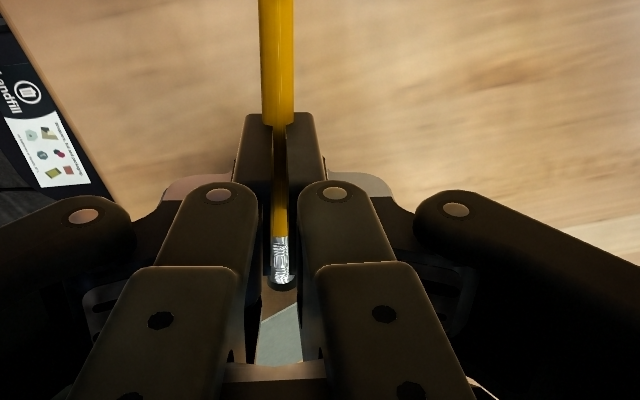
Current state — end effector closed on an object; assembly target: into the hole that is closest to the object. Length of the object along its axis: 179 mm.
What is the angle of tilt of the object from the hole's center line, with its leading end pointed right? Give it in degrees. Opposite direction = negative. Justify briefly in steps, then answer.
Leading end at [280, 276]
50 mm back along its center line: [277, 101]
If it were straight, that would be at [237, 116]
The difference has a component of 43.3 px right
At about 4.57 px/mm, that's 43.3 / 4.57 = 9.5 mm
Its rear end leans asin(9.5 / 50) = 11° that way, so its leading end points left
Final answer: -11

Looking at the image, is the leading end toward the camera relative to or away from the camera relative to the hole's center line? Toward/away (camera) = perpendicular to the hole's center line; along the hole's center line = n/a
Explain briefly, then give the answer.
Leading end at [280, 276], hole at [284, 277]
Gap along the axis ≈ 4.8 mm
Pushed straight in, it lands at [283, 287]
Its miss has a component of 9.4 px toward the camera
Scale that way ≈ 2.54 px/mm
Offset = 9.4 / 2.54 = 3.7 mm
Final answer: toward

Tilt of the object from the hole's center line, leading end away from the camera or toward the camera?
toward
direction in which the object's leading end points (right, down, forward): [-0.03, 0.87, 0.49]
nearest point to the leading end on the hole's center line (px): [281, 266]
